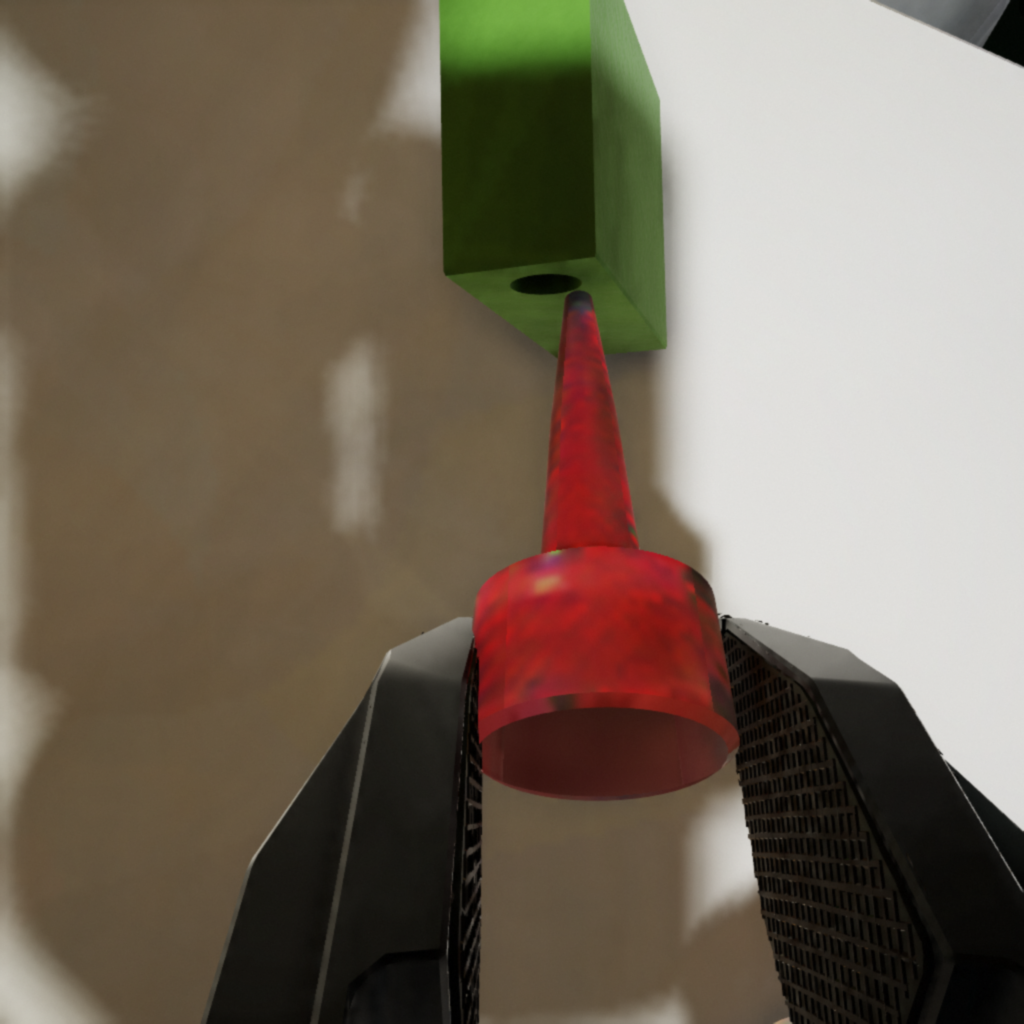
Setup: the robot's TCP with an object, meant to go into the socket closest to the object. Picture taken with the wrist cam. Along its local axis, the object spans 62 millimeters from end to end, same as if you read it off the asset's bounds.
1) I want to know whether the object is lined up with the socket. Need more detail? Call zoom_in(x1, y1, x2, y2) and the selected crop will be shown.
zoom_in(390, 210, 710, 530)
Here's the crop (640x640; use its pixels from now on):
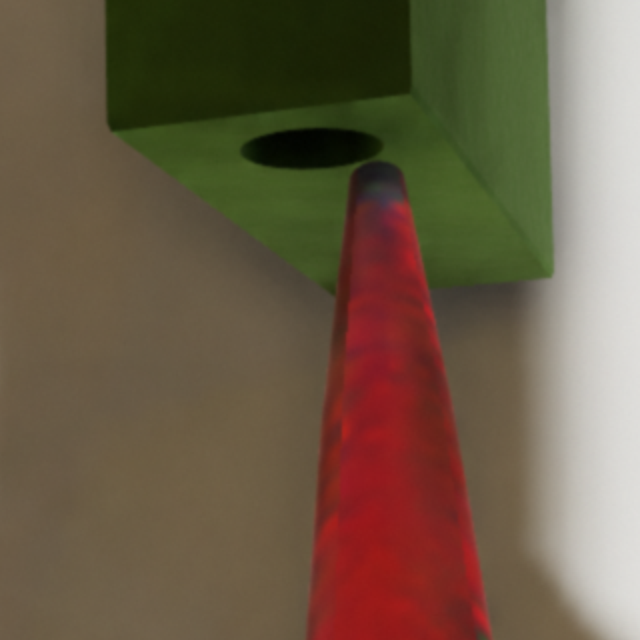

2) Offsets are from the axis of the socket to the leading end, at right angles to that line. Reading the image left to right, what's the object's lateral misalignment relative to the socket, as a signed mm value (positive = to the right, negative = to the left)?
+4.2 mm

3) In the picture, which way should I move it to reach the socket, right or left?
left

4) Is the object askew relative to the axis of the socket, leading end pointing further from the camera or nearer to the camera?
Further

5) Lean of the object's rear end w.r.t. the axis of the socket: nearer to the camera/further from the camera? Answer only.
Nearer

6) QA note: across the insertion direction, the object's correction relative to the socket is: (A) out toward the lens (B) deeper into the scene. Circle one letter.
B

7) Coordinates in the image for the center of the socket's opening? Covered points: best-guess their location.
(311, 149)

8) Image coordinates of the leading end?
(376, 180)

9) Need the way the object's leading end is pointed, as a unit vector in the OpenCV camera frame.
[0.00, -0.84, 0.54]

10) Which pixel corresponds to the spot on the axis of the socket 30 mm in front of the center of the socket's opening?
(321, 597)

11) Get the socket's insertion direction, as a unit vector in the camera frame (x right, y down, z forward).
[-0.02, -1.00, 0.06]

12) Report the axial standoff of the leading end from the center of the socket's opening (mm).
2.8 mm

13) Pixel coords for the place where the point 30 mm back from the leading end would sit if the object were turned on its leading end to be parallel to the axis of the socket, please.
(387, 637)

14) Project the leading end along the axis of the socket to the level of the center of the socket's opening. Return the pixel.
(375, 137)

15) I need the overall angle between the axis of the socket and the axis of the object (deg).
30°
